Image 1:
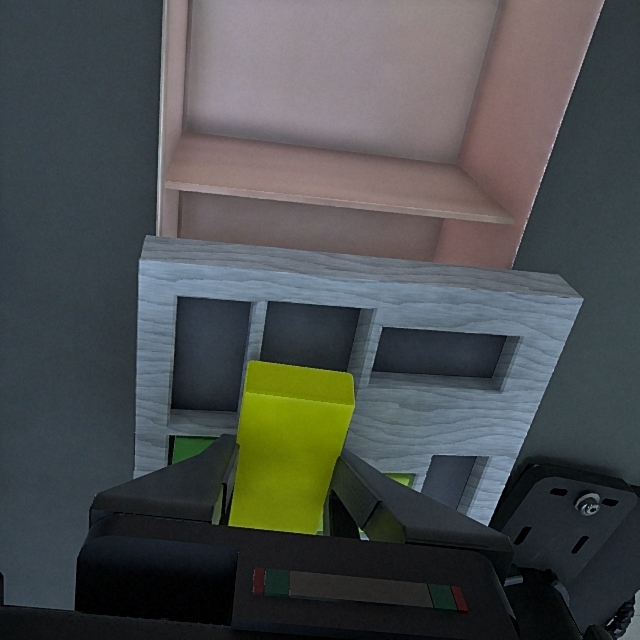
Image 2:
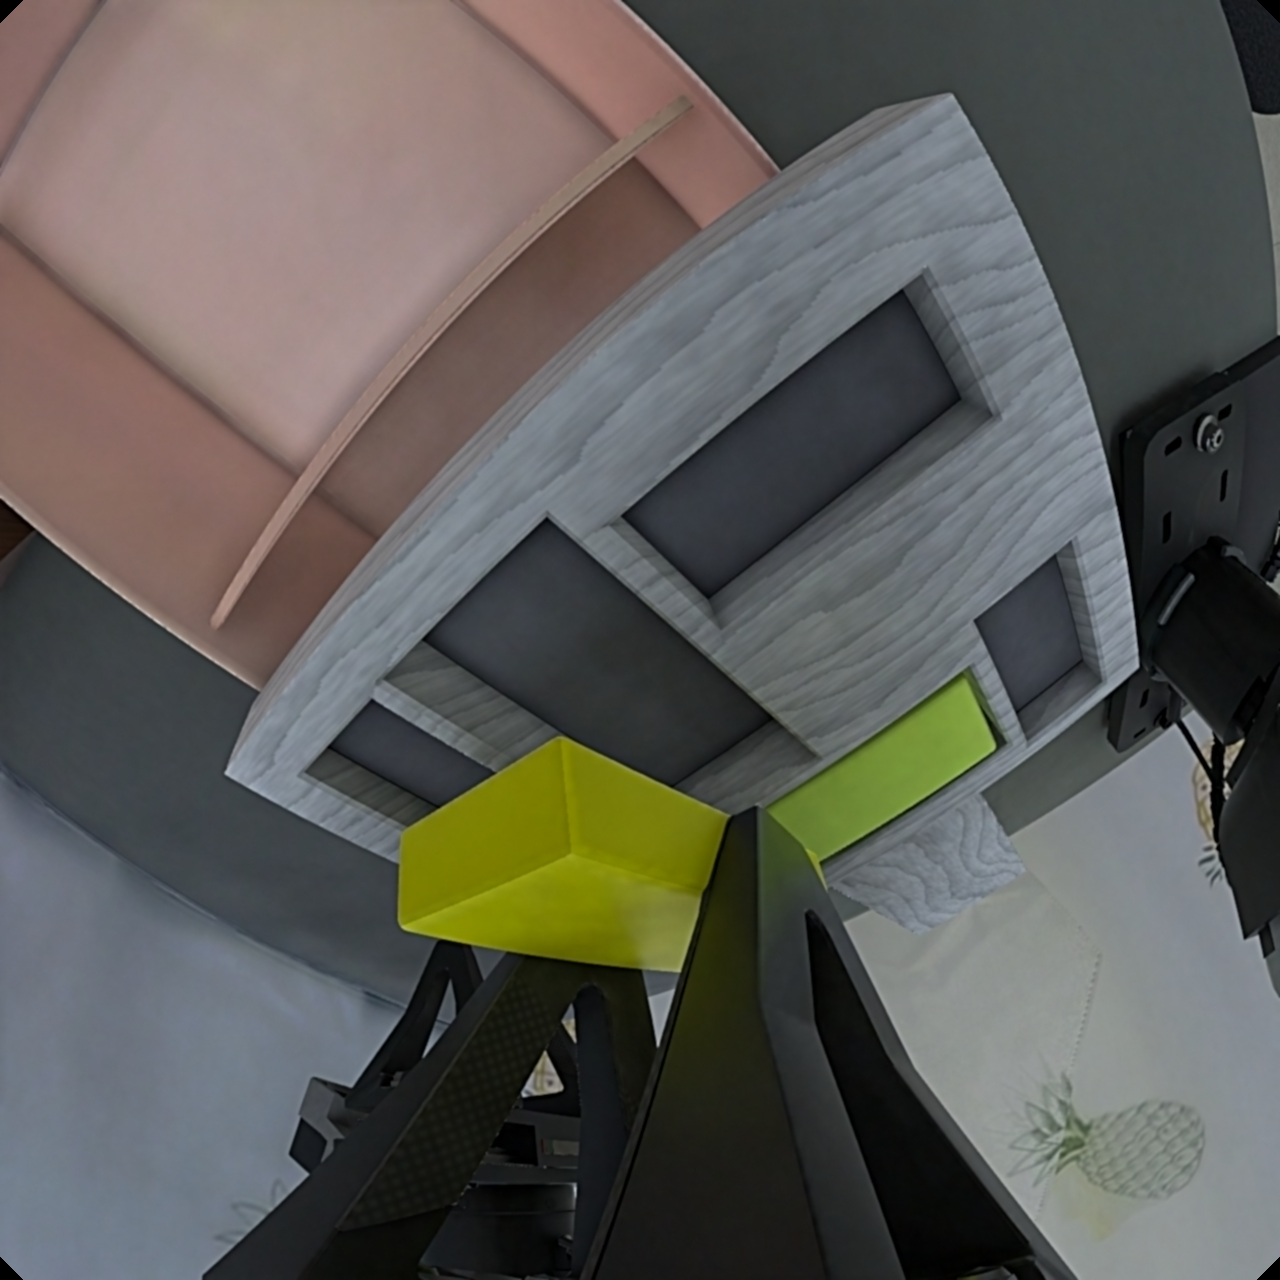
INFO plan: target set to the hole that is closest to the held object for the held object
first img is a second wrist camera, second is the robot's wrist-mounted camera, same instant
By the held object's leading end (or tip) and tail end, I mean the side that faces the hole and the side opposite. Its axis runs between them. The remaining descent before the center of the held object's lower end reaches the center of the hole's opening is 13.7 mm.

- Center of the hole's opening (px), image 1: (306, 390)
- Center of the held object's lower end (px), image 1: (285, 437)
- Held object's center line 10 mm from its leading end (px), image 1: (284, 464)
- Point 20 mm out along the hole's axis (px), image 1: (314, 433)
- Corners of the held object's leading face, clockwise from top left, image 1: (248, 357), (353, 371), (316, 502), (228, 492)
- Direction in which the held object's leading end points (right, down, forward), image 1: [0.00, -0.61, 0.79]
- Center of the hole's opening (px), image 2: (626, 729)
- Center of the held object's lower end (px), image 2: (638, 849)
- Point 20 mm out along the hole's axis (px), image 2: (648, 847)
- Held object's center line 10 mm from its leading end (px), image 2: (650, 916)
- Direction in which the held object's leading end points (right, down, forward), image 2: [-0.15, -0.73, 0.67]
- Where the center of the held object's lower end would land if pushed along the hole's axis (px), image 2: (625, 774)
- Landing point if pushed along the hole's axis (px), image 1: (281, 408)
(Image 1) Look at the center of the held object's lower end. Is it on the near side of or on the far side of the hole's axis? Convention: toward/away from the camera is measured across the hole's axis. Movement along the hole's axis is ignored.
Far side
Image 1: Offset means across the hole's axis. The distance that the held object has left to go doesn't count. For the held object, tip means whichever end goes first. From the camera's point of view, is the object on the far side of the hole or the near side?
The far side
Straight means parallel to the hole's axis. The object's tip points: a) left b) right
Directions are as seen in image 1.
b
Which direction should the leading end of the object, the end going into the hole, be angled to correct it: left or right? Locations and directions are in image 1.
left
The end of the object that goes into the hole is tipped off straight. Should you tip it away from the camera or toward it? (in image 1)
away
